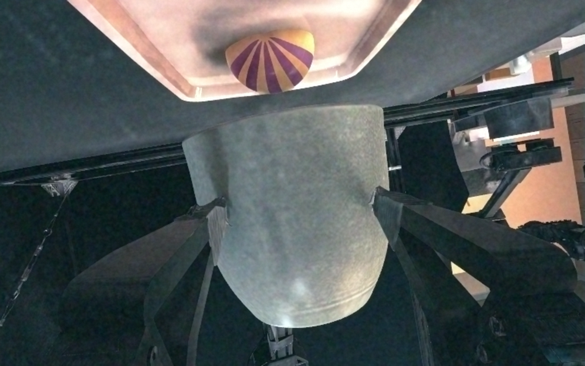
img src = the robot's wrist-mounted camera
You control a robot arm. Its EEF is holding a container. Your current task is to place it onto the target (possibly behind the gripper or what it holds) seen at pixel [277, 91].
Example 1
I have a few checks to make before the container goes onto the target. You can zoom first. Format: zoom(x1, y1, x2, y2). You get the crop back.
zoom(180, 0, 510, 330)
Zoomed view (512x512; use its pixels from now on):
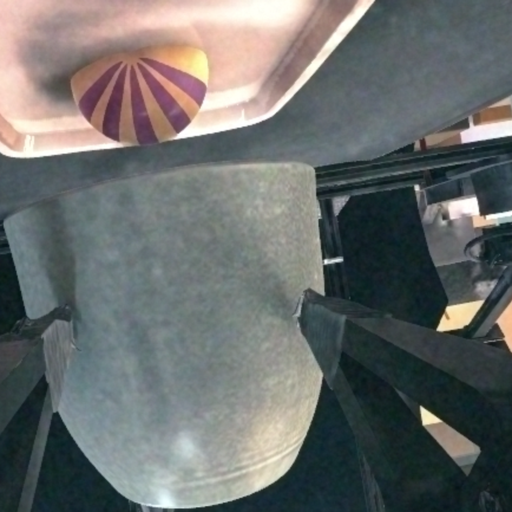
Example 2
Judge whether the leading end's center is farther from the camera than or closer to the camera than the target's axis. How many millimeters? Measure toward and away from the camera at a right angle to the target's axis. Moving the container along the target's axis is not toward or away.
Closer, 1.6 mm
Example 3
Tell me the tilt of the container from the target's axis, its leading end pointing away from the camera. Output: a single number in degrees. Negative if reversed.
0
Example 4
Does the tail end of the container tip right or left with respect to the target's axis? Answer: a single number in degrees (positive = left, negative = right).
0
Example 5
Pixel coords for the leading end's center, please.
(161, 199)
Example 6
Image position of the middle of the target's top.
(151, 141)
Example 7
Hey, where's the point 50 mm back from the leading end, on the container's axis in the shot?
(181, 318)
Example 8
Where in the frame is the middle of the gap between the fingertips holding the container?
(186, 310)
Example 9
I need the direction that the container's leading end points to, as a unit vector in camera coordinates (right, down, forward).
[-0.16, -0.99, -0.02]
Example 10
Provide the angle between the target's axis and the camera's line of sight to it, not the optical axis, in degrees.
75 deg
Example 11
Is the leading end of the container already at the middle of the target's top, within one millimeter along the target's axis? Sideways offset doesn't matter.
No
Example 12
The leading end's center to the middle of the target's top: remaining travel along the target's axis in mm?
24.5 mm
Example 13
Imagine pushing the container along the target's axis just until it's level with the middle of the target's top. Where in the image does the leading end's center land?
(151, 140)
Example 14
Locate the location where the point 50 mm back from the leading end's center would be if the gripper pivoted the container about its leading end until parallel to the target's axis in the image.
(181, 318)
